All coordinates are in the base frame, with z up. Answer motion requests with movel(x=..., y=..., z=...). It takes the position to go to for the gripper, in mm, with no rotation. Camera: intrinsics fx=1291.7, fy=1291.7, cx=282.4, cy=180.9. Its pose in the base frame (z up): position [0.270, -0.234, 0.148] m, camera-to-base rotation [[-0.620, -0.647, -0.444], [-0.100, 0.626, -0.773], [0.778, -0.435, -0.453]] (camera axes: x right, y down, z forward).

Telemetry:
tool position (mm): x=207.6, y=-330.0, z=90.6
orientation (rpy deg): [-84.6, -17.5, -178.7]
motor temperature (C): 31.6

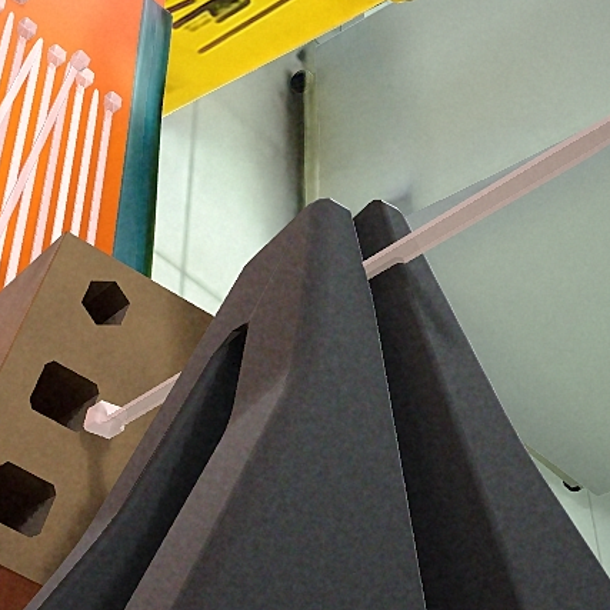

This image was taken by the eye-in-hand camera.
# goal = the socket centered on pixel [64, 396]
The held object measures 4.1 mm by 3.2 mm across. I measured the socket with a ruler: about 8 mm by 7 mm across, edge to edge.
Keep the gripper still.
movel(x=207.6, y=-330.0, z=90.6)
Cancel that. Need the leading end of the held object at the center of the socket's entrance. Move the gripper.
movel(x=212.4, y=-331.9, z=88.7)
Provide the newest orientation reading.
[-84.6, -17.5, -178.7]
